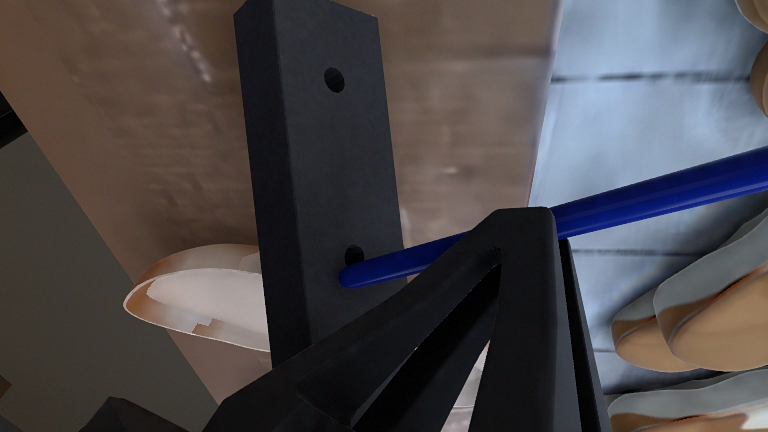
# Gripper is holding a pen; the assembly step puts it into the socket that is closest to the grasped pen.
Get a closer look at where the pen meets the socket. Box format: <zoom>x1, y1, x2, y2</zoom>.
<zoom>280, 210, 410, 340</zoom>
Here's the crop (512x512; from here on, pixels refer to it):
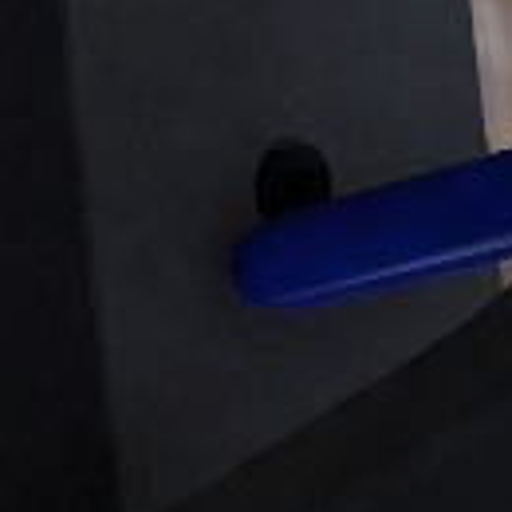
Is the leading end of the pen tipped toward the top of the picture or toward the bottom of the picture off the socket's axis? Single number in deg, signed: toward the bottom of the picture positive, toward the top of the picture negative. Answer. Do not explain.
12
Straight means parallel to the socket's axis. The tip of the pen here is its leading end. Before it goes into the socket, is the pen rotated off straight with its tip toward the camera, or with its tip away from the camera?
It's rotated with its tip toward the camera.
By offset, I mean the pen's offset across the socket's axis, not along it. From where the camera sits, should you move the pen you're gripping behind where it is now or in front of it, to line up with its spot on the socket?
Behind
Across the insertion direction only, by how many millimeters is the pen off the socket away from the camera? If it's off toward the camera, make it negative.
-6.6 mm
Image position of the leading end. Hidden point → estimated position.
(254, 270)
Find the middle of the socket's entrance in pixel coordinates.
(293, 187)
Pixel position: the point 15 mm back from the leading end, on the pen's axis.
(397, 233)
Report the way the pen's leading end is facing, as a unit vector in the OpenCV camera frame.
[-0.79, 0.28, 0.55]
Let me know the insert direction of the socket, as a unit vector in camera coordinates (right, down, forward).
[-0.69, 0.08, 0.72]
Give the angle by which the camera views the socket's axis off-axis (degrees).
40
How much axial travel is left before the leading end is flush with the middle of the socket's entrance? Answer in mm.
3.2 mm
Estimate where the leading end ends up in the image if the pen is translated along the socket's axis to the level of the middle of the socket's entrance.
(231, 269)
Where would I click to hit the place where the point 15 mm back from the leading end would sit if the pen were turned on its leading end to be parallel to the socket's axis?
(377, 275)
